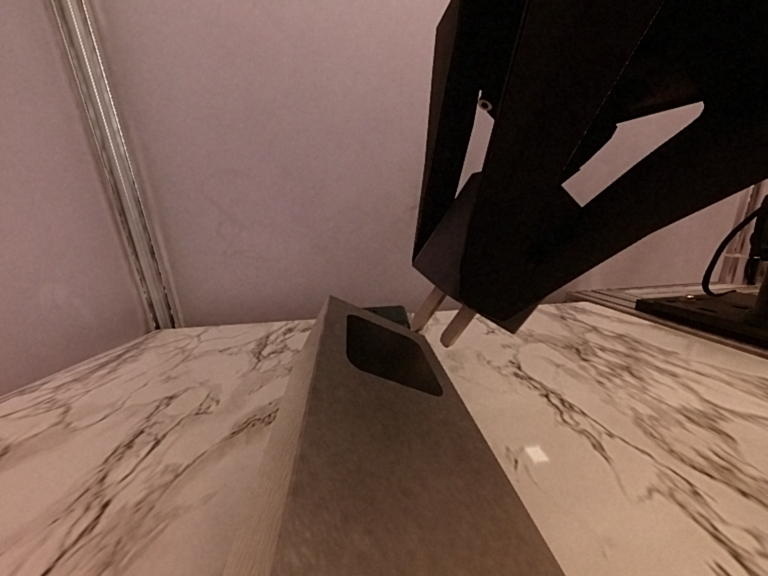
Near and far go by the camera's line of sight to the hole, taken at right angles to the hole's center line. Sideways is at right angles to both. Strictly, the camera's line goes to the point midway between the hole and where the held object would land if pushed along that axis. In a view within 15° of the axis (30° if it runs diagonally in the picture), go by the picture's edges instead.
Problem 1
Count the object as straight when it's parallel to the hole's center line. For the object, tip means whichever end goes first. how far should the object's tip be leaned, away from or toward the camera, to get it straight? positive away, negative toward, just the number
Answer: +2°
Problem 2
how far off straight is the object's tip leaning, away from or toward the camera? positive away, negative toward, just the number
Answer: -2°
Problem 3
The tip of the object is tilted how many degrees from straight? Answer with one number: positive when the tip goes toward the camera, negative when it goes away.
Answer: +2°
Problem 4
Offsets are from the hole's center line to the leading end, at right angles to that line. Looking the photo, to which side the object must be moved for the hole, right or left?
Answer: Left
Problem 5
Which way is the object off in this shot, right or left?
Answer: It's off to the right.
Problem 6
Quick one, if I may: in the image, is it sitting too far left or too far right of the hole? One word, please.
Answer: right
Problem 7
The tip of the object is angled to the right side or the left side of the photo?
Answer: It is angled to the left side.
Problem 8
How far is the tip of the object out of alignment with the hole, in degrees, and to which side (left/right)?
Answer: 3 degrees, left
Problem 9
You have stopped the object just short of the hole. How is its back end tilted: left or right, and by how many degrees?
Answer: Right, 3°
